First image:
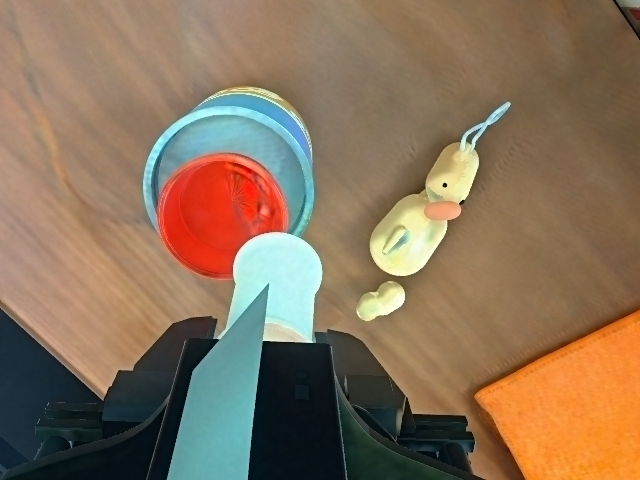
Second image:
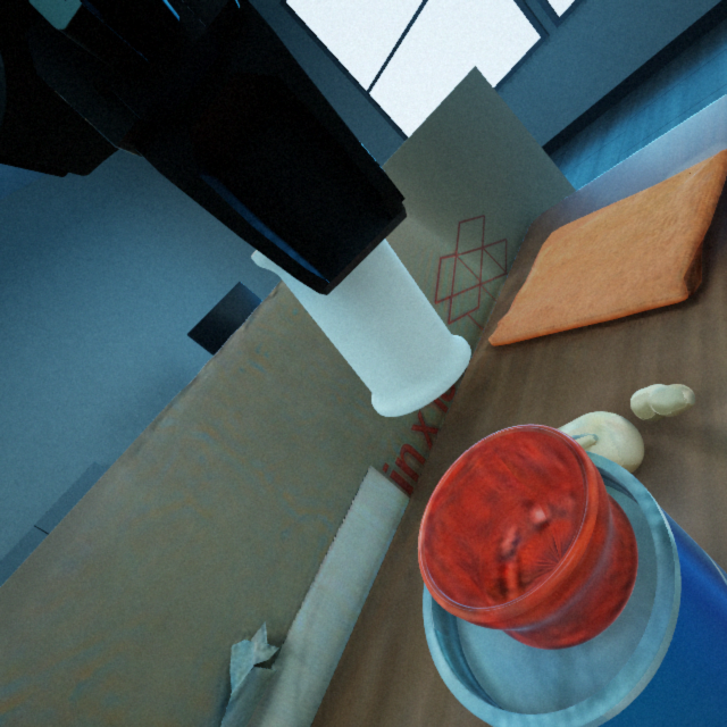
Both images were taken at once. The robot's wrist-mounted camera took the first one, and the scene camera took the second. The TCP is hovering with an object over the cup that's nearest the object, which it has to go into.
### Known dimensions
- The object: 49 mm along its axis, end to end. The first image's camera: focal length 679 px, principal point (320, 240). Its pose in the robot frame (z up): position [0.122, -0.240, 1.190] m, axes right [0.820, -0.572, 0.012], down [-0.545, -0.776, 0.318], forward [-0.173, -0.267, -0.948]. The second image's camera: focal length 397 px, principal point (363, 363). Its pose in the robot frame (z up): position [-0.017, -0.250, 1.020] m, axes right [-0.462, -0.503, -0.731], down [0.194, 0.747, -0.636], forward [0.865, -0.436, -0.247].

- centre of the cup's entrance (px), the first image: (222, 219)
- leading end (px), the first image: (277, 270)
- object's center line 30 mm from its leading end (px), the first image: (270, 324)
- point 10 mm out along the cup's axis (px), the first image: (218, 228)
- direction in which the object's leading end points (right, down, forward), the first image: [0.02, -0.48, 0.87]
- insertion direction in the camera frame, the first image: [-0.01, -0.32, 0.95]
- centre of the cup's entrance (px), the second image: (491, 506)
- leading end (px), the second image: (421, 377)
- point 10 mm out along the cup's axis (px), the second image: (462, 482)
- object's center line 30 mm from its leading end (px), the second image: (352, 285)
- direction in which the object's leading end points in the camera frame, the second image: [0.59, 0.75, 0.30]
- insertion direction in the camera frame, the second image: [0.73, 0.64, 0.25]
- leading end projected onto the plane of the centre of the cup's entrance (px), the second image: (486, 436)
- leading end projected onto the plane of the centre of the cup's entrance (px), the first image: (281, 245)

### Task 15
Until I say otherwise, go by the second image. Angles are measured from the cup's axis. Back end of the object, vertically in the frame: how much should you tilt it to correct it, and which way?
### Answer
10.1°, down

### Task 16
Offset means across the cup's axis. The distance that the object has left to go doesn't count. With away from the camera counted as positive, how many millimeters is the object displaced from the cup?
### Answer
19.6 mm

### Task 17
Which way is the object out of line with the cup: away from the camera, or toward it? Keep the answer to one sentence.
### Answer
It is out of line away from the camera.

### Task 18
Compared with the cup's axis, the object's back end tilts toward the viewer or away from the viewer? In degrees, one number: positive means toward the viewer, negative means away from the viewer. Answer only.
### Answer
3.2

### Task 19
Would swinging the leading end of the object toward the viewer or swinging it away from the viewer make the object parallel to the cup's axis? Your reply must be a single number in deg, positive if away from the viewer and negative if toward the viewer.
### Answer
-3.2
